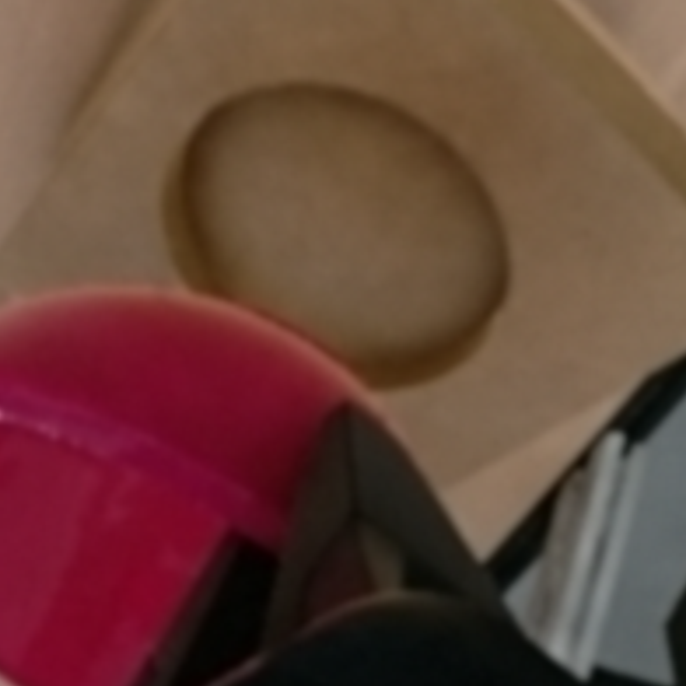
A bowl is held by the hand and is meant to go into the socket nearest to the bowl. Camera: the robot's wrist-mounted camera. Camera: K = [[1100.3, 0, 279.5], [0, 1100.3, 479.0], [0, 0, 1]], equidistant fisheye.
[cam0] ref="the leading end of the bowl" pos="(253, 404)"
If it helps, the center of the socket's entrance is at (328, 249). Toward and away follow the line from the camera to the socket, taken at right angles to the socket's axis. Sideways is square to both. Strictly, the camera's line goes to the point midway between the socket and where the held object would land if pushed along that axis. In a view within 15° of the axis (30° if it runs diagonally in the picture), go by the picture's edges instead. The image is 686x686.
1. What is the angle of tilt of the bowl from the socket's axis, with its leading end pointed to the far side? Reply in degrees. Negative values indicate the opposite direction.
-8
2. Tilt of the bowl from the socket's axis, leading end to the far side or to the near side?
Near side
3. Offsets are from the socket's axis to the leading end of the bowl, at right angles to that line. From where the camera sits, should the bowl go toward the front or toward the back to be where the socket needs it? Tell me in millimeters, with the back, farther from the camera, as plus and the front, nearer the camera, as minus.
-10.0 mm
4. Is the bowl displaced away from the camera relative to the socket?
Yes
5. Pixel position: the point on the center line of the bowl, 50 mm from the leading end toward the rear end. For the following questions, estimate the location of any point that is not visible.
(118, 634)
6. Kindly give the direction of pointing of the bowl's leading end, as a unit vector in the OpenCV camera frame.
[0.41, -0.75, 0.52]
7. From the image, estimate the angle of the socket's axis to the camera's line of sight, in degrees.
38°
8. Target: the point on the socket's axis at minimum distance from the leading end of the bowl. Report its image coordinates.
(260, 362)
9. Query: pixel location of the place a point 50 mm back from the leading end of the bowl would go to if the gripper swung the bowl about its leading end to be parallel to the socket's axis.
(131, 618)
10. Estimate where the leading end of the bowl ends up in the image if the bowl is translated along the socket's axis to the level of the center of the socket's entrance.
(319, 289)
